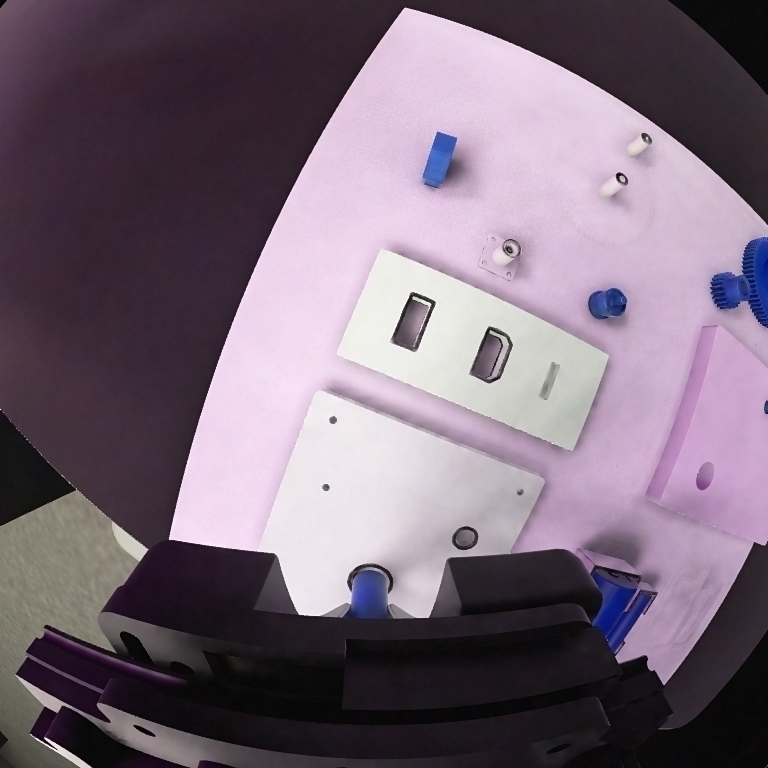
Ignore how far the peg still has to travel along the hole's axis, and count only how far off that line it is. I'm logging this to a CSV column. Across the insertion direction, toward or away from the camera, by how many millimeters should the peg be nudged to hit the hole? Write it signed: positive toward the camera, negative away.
-2.1
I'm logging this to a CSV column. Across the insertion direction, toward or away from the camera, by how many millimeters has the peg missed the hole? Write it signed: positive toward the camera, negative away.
2.1
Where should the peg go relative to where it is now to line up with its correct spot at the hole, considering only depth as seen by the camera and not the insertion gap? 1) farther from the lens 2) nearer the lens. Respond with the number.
1
